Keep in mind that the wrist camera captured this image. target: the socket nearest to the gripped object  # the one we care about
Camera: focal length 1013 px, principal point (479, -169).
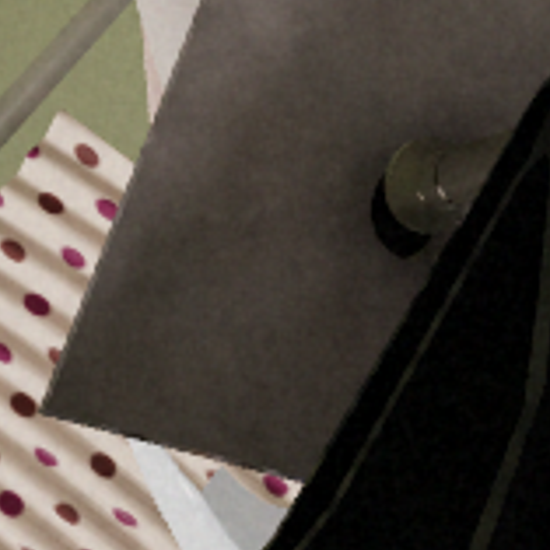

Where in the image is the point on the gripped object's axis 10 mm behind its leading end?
(459, 176)
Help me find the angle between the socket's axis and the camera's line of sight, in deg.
12
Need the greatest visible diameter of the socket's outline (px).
105
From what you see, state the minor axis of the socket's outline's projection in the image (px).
95
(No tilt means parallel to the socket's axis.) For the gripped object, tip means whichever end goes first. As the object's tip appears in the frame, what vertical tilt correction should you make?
Tip tilted up
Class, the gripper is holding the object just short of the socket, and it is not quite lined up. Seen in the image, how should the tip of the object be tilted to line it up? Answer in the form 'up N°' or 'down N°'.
up 2°
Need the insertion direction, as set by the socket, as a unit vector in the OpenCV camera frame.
[-0.26, 0.37, 0.89]
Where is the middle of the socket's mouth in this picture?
(419, 208)
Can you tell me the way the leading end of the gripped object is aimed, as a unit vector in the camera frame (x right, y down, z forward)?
[-0.42, 0.39, 0.82]
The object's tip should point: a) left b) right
b
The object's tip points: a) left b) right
a
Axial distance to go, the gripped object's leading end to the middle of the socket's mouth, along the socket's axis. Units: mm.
Can't tell exactly when looking along the axis: about 3 to 17 mm. A look from the side would settle it.
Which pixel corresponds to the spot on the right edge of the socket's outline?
(466, 208)
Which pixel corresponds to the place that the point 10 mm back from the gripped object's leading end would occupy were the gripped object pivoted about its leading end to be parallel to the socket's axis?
(444, 179)
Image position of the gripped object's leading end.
(424, 185)
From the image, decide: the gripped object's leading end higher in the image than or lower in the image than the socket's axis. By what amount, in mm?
2 mm higher
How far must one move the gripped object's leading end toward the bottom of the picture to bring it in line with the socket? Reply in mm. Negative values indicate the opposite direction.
2
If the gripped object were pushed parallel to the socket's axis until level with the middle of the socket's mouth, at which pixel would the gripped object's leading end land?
(414, 188)
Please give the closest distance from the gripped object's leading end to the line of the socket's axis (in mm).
2
